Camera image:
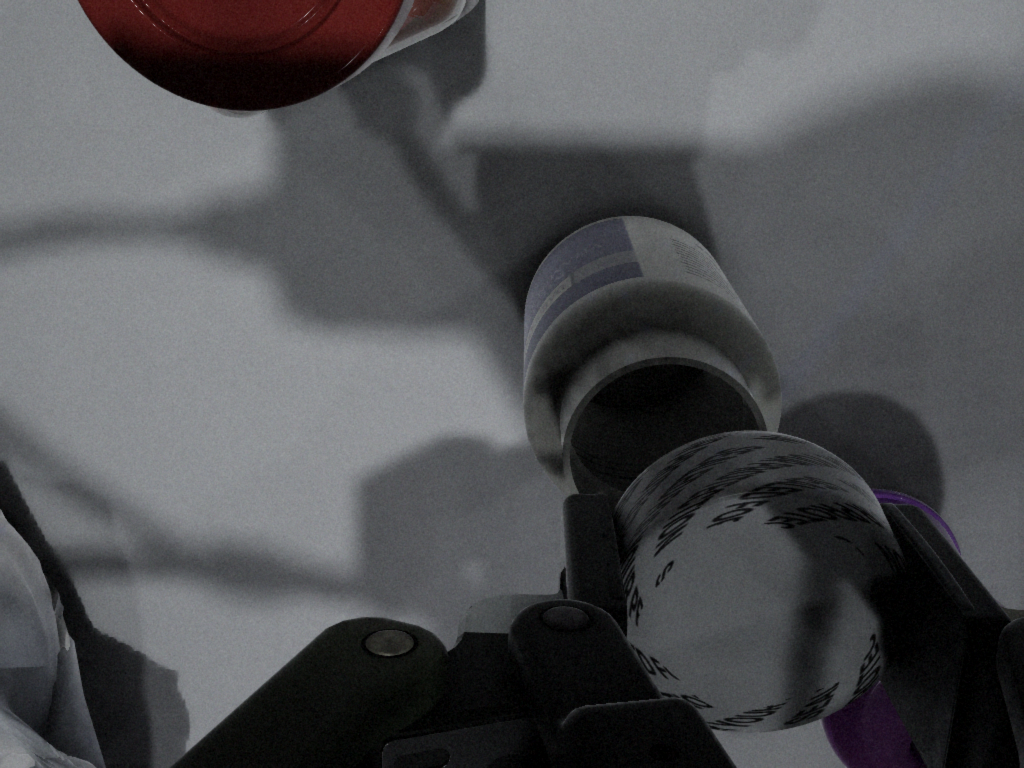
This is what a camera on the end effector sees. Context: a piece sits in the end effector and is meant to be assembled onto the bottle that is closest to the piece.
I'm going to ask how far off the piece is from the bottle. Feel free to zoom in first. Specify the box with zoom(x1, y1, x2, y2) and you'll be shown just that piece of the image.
zoom(400, 188, 980, 768)
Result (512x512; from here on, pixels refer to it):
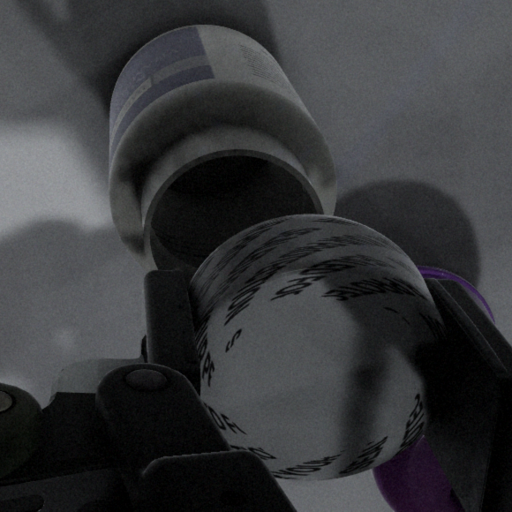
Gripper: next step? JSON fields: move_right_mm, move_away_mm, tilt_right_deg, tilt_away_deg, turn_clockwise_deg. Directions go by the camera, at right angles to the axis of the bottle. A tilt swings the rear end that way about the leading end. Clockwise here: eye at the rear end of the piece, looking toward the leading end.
{"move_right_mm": -6.5, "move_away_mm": -5.5, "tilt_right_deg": 3, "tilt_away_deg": -6, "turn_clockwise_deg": 0}
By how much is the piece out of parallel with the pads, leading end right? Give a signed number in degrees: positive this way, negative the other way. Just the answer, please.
0
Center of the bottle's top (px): [234, 235]
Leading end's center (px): [300, 317]
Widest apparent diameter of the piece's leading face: 246 px
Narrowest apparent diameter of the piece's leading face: 201 px
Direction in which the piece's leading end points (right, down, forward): [0.03, -0.44, 0.90]
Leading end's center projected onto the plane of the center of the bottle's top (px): [276, 250]
